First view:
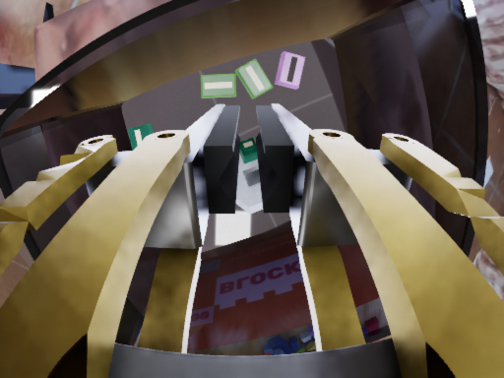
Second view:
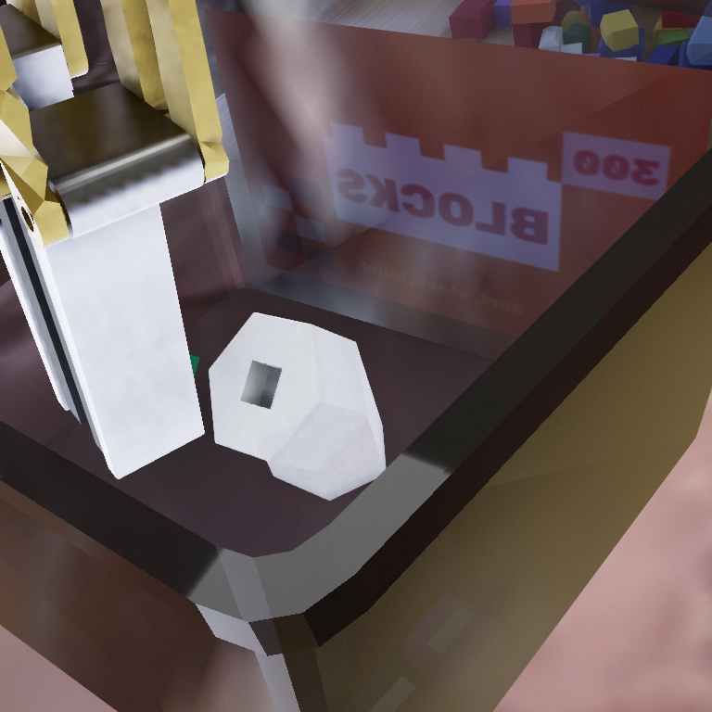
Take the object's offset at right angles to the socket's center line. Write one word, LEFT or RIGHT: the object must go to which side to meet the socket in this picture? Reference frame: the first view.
RIGHT

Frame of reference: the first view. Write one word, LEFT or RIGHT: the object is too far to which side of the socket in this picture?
LEFT

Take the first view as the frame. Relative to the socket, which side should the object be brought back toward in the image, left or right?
Right

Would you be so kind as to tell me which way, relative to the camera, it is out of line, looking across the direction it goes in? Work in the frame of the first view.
Away from the camera

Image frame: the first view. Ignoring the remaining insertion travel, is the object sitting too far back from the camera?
Yes.

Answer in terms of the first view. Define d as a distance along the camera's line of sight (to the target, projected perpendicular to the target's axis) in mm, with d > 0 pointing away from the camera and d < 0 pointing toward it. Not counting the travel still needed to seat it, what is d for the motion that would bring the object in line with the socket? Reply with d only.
-2
